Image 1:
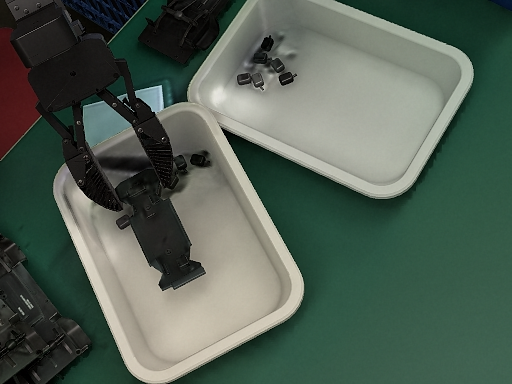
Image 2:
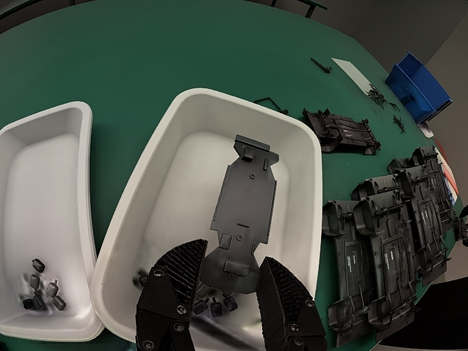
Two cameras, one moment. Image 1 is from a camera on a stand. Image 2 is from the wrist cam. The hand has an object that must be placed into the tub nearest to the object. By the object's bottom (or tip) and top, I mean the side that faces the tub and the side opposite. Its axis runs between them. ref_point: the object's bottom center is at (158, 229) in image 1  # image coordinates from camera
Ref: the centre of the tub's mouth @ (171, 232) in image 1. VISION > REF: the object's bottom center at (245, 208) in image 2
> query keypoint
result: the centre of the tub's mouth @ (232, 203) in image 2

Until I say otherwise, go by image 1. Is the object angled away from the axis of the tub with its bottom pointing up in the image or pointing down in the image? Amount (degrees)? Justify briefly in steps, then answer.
Bottom at (158, 229)
10 mm back along its center line: (155, 225)
If it were straight, that would be at (155, 225)
The difference has a component of 0.1 px up in the image
At about 0.95 px/mm, that's 0.1 / 0.95 = 0.1 mm
Its top leans asin(0.1 / 10) = 1° that way, so its bottom points down in the image
=> Down, 1°
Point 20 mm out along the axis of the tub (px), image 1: (165, 224)
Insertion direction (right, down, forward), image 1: [0.19, 0.42, 0.89]
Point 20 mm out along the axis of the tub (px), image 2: (238, 195)
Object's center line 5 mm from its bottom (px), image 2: (246, 206)
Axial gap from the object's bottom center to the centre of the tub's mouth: 8.9 mm
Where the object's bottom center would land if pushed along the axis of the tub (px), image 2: (242, 211)
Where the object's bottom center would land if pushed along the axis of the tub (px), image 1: (161, 232)
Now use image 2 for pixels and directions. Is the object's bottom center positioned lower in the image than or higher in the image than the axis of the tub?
Lower
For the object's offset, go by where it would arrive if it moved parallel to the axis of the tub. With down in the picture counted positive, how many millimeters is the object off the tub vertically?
6.2 mm
